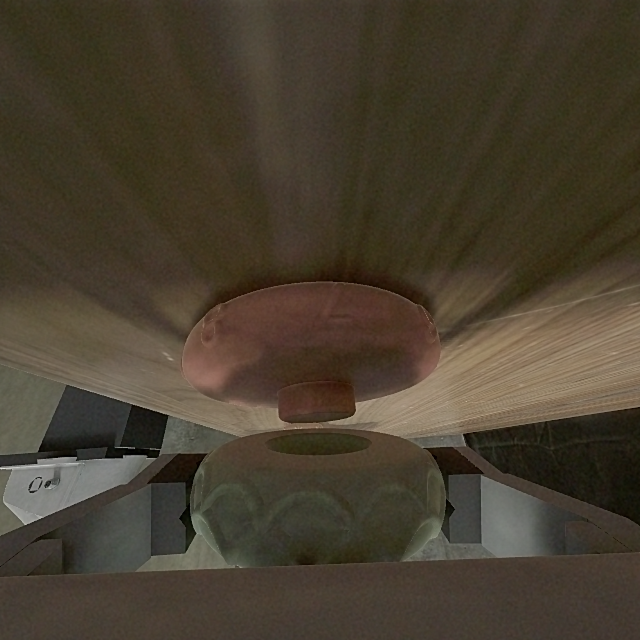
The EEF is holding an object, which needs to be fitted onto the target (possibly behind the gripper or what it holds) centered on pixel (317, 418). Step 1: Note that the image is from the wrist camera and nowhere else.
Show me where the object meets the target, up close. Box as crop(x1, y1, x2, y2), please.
crop(100, 230, 480, 610)
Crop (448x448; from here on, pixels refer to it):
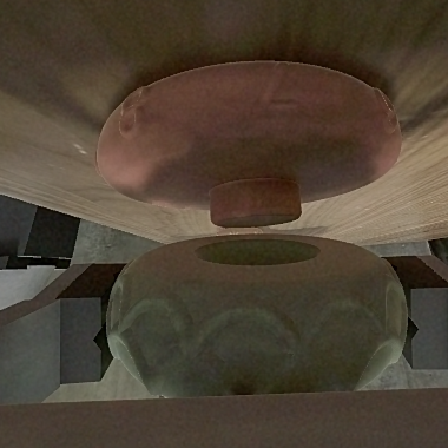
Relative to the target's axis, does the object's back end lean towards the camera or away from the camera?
Away
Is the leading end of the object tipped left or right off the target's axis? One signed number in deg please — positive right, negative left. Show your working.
Leading end at (257, 249)
20 mm back along its center line: (257, 341)
If it were straight, that would be at (263, 348)
The difference has a component of 5.1 px left
At about 4.31 px/mm, that's 5.1 / 4.31 = 1.2 mm
Its back end leans asin(1.2 / 20) = 3° that way, so its leading end points right
So: 3
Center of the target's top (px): (256, 222)
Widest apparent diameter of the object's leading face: 259 px
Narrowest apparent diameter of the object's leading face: 58 px
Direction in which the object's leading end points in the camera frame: [-0.01, -0.96, 0.27]
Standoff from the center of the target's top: 7.1 mm
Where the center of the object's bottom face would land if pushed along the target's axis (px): (255, 220)
